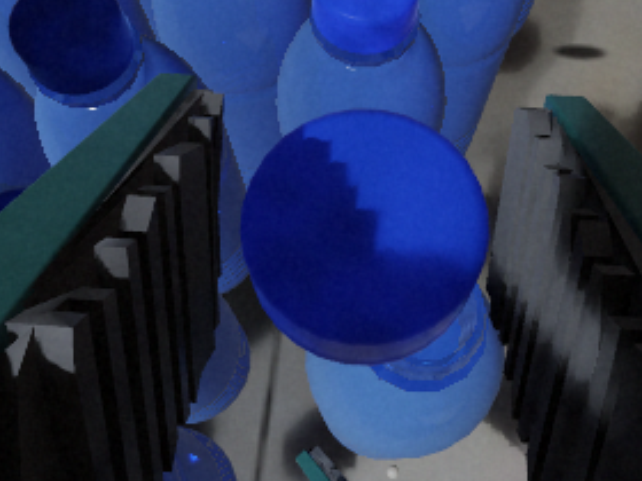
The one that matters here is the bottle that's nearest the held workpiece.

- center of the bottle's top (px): (427, 308)
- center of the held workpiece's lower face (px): (362, 251)
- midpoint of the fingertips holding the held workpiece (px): (363, 191)
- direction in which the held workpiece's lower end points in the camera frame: [0.01, 0.35, 0.94]
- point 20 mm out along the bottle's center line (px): (440, 286)

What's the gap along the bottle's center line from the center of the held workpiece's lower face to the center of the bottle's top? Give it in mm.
Can't tell exactly when looking along the axis: probably 56 to 72 mm. A side view would help.
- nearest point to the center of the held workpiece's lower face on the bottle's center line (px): (479, 215)
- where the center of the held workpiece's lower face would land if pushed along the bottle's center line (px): (355, 331)

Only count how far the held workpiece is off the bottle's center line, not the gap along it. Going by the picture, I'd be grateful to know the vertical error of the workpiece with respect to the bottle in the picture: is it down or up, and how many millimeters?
Down, 4.8 mm

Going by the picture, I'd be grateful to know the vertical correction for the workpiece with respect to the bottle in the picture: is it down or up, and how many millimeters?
Up, 4.8 mm

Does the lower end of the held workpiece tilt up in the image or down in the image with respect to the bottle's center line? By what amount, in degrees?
down, 1°
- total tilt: 1°
